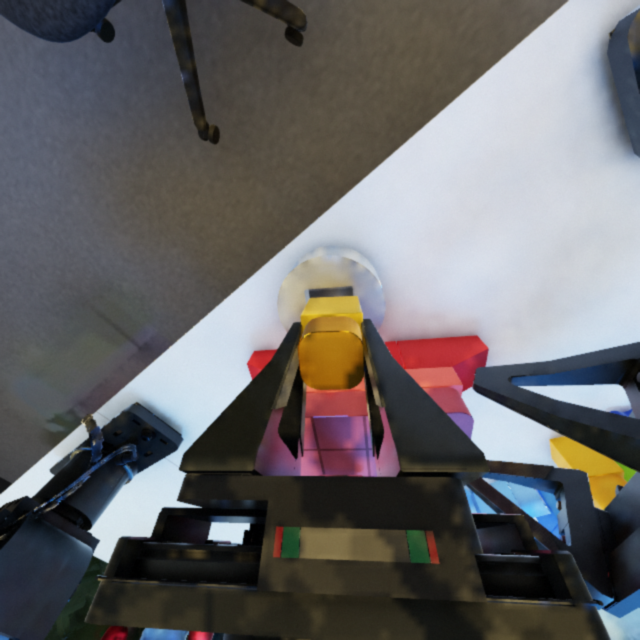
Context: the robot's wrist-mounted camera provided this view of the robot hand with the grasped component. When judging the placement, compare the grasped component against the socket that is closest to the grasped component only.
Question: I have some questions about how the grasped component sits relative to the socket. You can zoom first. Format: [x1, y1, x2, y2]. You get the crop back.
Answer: [230, 280, 400, 450]
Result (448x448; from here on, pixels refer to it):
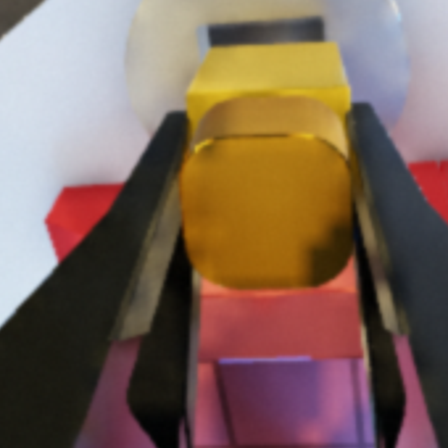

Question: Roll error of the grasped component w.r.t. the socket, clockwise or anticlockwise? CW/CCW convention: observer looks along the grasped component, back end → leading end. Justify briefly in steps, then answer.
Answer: Across its leading end, its midline runs from [212, 107] to [338, 103]
Matched to the socket, that would run from [212, 110] to [338, 101]
So it's rolled about 2° clockwise
Final answer: Clockwise

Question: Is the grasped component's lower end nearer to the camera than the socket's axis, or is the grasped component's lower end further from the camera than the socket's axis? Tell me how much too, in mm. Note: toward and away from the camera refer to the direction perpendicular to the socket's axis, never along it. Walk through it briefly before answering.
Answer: Leading end at [275, 105], socket at [264, 79]
Gap along the axis ≈ 9.3 mm
Pushed straight in, it lands at [276, 89]
Its miss has a component of 8.8 px further from the camera
Scale that way ≈ 3.52 px/mm
Offset = 8.8 / 3.52 = 2.5 mm
Final answer: 2.5 mm further

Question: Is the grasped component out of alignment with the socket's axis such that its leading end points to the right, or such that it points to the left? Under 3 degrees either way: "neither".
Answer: neither

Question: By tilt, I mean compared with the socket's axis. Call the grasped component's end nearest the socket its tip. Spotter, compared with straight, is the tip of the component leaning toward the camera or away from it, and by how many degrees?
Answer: Away from the camera, 9°

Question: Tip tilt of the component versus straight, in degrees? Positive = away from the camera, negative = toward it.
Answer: +9°

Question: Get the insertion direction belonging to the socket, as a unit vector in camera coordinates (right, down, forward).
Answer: [0.09, -0.46, 0.88]

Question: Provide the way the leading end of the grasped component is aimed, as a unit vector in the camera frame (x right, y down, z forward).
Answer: [0.08, -0.31, 0.95]

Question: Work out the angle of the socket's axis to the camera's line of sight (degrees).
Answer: 25

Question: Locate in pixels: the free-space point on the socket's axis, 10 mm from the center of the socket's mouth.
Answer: [262, 96]

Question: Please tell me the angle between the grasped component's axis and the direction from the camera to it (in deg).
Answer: 18

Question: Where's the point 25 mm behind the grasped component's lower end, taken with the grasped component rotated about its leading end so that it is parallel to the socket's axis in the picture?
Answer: [270, 159]
